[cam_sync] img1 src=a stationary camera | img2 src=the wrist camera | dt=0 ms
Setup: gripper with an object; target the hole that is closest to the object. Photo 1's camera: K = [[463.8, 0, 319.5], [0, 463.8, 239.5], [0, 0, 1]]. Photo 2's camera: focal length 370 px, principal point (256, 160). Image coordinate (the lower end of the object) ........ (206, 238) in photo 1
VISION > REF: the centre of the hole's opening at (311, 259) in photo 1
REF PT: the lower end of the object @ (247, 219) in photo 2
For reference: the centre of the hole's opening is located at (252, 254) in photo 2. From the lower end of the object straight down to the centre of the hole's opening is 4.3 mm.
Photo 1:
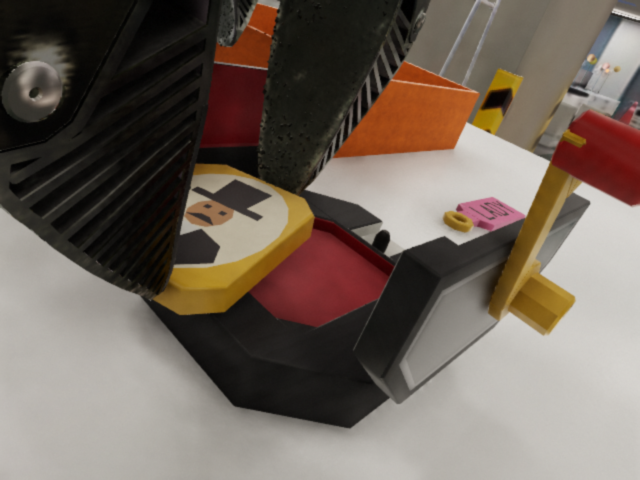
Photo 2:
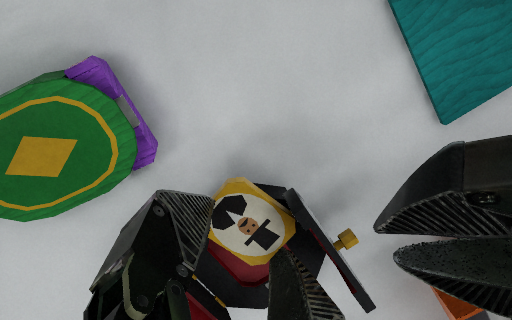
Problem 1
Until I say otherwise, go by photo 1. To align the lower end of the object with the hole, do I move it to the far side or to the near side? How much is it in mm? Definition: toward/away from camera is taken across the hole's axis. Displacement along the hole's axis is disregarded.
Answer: far side, 11.4 mm

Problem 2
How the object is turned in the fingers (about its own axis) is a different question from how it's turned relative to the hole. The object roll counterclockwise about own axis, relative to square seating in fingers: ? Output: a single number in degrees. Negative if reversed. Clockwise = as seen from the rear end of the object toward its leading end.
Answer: 0.8

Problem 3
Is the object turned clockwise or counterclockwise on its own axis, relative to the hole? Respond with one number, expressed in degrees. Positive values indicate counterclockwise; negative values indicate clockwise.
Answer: 17.0

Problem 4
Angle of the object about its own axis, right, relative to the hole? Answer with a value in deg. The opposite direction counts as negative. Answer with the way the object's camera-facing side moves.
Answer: 17.0

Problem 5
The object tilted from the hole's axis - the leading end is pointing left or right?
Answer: right

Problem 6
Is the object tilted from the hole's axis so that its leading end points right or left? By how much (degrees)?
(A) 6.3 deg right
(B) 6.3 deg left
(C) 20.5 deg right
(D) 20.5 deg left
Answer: A

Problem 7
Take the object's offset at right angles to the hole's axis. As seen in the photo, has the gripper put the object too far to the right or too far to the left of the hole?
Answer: It has put it too far to the left.

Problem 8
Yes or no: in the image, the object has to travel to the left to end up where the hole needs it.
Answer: No

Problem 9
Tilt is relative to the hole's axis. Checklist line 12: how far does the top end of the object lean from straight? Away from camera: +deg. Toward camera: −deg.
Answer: -4.8°

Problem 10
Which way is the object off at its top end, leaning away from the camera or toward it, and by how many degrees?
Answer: Toward the camera, 4.8°
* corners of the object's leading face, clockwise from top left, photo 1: (62, 249), (208, 178), (320, 229), (204, 331)
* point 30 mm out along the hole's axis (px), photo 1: (347, 159)
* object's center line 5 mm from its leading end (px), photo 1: (208, 220)
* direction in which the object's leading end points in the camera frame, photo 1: [-0.19, 0.82, 0.55]
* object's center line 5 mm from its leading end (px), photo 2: (247, 223)
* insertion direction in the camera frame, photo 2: [-0.12, -0.46, 0.88]
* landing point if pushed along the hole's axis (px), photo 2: (246, 214)
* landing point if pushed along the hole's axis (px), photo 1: (203, 252)
